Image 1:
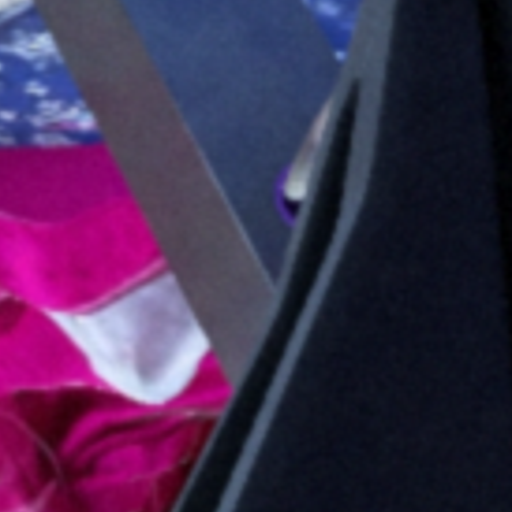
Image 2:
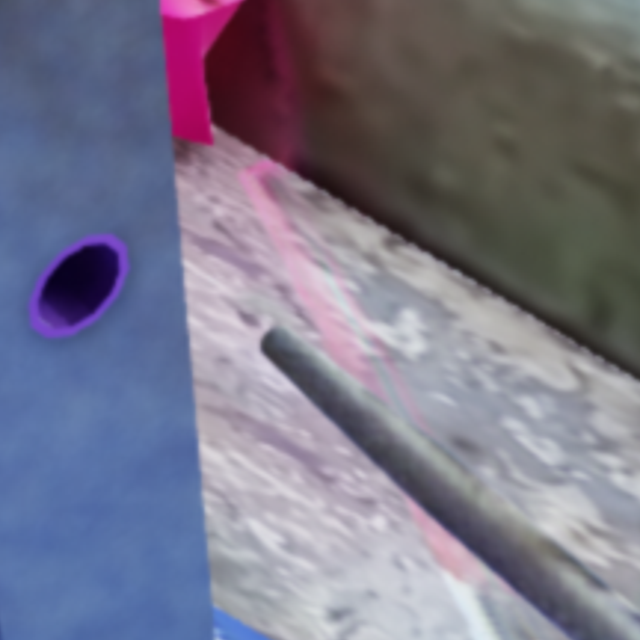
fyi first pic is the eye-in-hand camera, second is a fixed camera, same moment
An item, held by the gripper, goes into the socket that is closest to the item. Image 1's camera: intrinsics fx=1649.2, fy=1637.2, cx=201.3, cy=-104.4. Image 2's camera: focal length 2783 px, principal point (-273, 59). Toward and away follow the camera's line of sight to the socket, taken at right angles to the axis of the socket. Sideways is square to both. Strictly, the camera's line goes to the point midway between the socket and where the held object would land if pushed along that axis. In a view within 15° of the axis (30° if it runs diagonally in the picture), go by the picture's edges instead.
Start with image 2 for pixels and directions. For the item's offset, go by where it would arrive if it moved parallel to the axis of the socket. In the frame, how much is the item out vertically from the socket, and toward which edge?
6.9 mm, toward the top edge
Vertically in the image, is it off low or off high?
High
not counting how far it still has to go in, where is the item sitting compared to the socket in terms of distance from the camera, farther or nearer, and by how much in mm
farther, 2.3 mm
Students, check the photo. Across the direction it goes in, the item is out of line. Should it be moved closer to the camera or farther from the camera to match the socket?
Closer
